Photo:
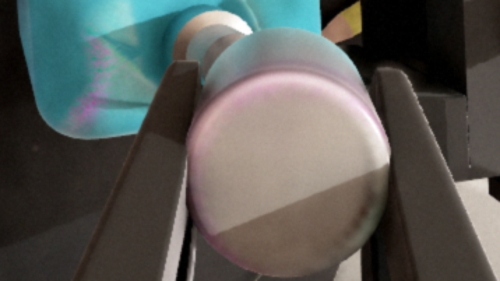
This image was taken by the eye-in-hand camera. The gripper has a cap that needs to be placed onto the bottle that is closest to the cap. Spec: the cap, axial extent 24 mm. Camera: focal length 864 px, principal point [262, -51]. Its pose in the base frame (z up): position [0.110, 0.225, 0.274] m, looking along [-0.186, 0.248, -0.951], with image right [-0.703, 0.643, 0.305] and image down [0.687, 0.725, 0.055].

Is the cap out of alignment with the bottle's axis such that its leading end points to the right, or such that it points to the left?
Right
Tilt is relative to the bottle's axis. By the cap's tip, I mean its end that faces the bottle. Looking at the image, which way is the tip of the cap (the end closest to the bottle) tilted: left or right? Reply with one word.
right
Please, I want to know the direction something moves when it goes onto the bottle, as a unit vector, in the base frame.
[0.00, 0.00, -1.00]
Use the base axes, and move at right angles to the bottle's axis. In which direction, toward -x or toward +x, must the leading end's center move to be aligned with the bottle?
-x
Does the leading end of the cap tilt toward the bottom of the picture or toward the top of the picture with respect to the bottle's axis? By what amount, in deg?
Up, 2 degrees
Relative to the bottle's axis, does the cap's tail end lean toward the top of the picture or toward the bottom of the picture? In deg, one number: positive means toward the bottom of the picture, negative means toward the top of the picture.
2
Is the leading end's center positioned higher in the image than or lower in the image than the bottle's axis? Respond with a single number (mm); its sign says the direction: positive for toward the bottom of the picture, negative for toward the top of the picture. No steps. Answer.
1.9
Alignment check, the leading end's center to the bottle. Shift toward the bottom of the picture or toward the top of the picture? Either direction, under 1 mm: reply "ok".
Up
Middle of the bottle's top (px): [234, 67]
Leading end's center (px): [283, 110]
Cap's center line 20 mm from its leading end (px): [286, 163]
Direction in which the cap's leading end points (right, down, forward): [0.01, -0.09, 1.00]
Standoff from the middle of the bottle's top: 19.3 mm
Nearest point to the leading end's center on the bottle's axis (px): [277, 95]
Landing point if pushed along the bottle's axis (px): [240, 79]
